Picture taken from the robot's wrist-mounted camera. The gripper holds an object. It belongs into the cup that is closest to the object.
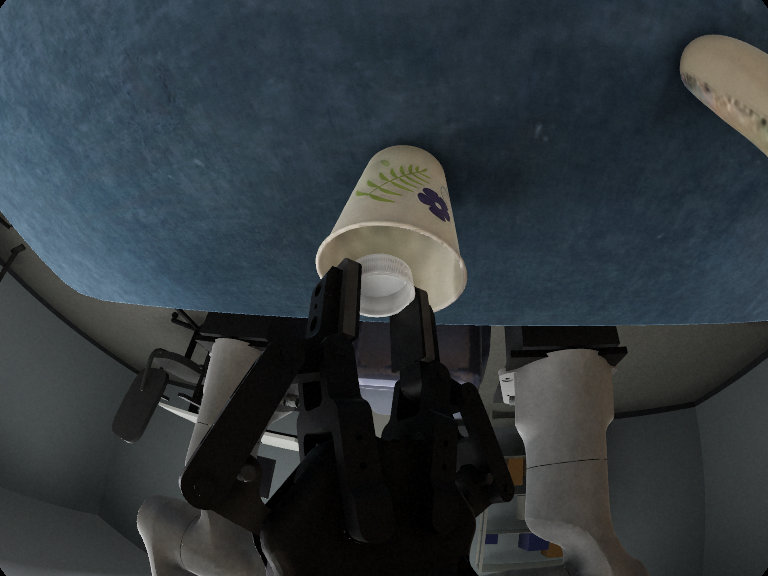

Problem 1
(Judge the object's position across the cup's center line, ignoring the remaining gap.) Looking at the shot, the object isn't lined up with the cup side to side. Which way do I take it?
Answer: Right
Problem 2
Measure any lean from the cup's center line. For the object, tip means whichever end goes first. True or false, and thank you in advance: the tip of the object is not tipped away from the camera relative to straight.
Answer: False
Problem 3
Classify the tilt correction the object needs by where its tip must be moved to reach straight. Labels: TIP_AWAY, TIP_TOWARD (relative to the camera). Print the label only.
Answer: TIP_TOWARD
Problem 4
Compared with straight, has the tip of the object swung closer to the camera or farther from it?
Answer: farther
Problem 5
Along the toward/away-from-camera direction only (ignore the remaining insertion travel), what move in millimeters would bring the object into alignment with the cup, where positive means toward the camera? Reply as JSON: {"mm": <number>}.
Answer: {"mm": -5}
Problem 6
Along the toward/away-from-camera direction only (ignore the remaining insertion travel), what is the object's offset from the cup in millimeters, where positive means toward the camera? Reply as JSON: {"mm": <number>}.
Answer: {"mm": 5}
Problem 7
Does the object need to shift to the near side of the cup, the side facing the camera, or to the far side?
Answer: far
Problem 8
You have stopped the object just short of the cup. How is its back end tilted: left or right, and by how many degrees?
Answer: Right, 10°
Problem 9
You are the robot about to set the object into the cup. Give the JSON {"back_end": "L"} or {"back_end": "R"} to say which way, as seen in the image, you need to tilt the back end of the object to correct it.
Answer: {"back_end": "L"}
